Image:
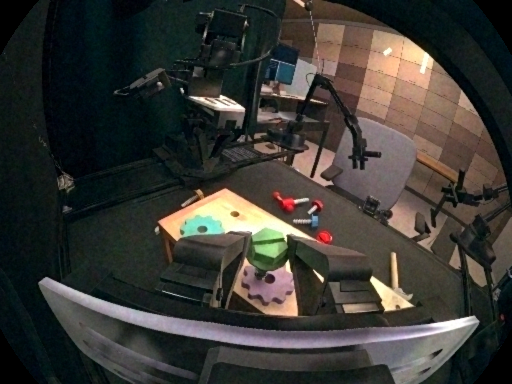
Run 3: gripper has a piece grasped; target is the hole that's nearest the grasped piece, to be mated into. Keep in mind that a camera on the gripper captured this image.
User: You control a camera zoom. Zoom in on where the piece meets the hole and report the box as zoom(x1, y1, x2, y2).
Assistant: zoom(190, 200, 290, 300)
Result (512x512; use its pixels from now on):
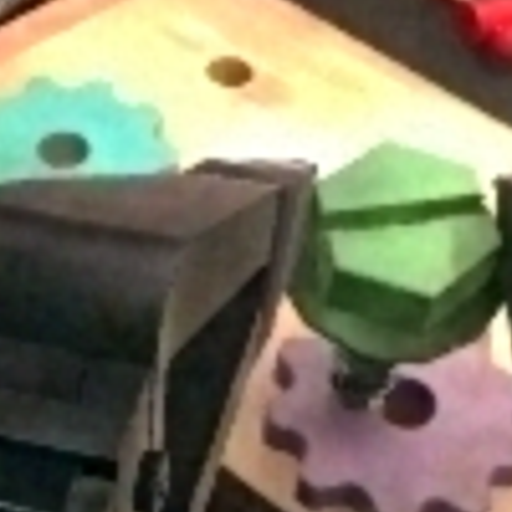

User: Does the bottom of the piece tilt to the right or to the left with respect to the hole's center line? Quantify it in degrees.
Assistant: 0°

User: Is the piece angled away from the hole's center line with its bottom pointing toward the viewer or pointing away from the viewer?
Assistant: Away

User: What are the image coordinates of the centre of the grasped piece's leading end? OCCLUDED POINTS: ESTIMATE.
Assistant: [356, 386]

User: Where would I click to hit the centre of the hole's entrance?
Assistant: [405, 401]

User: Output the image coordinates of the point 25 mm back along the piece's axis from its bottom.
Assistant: [374, 324]

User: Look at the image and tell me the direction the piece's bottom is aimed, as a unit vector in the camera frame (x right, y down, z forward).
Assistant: [-0.10, 0.75, 0.66]

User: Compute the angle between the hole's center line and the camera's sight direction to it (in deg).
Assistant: 35

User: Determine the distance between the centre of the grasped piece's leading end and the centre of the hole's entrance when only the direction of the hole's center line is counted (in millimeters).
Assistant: 4

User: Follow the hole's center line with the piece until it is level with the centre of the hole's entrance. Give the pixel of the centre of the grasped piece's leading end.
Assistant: [353, 396]

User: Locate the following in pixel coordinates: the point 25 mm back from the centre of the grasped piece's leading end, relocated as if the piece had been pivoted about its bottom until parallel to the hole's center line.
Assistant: [381, 304]

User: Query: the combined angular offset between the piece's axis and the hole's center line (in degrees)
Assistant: 10
